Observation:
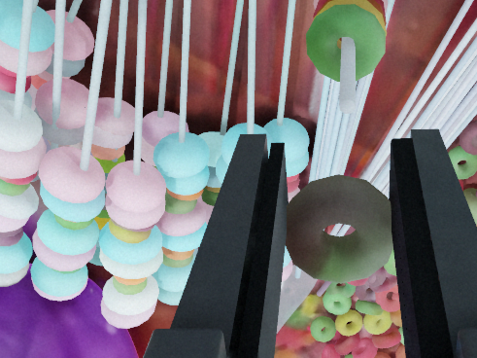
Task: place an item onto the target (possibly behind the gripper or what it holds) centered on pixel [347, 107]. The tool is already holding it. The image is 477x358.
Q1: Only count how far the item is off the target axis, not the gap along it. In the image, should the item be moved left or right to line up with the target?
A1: Right

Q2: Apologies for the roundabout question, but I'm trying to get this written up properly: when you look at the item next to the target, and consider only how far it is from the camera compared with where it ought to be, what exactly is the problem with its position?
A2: It's too far from the camera

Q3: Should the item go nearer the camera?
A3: Yes

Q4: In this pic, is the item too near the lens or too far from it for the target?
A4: Too far
